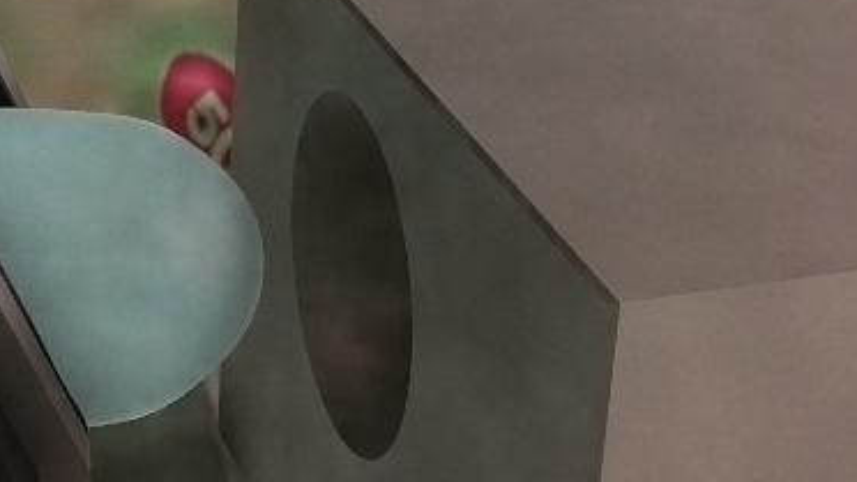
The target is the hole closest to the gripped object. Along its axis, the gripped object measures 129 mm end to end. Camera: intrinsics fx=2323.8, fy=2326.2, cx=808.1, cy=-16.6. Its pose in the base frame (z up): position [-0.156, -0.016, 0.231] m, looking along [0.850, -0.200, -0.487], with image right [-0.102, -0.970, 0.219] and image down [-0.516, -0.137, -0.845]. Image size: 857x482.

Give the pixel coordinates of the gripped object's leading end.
(262, 262)

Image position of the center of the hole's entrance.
(347, 274)

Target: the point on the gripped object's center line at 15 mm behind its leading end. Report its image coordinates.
(105, 266)

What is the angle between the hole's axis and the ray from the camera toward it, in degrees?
72°

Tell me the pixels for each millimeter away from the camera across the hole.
3.2

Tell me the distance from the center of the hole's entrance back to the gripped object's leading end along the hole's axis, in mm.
6.3 mm

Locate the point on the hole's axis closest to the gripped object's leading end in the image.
(284, 282)

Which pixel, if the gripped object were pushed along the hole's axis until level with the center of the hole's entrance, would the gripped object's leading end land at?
(323, 255)

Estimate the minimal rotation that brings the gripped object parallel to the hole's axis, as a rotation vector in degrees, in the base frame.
[0, 0, 8]

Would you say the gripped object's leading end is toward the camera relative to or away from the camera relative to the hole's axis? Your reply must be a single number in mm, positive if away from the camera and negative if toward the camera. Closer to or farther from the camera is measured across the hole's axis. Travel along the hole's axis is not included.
7.1

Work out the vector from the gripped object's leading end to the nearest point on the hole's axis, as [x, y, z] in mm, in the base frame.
[-6.4, -2.4, 2.9]

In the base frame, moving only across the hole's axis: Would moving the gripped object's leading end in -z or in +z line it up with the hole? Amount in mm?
+z, 2.9 mm

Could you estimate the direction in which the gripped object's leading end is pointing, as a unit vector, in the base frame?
[0.22, -0.98, 0.01]

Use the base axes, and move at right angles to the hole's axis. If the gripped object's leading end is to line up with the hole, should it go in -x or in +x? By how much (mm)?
-x, 6.4 mm

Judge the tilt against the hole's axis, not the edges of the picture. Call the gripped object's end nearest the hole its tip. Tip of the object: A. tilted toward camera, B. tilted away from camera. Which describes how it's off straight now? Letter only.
A

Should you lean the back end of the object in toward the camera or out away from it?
toward

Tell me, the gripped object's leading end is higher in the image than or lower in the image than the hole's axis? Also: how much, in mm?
Higher, 2.2 mm

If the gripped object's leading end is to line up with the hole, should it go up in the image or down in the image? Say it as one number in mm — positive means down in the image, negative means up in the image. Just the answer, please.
2.2
